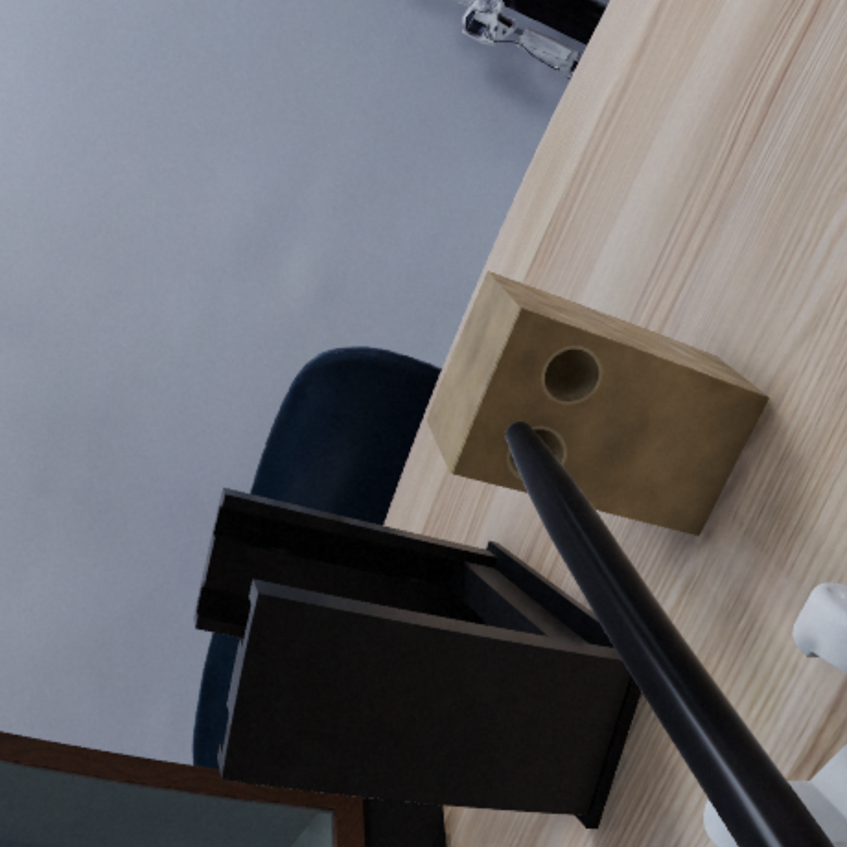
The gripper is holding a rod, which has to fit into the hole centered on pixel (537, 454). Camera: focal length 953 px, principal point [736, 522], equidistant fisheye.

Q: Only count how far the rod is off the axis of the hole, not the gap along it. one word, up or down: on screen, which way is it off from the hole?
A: up
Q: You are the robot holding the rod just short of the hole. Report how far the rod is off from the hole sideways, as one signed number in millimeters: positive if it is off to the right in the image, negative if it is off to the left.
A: -8 mm
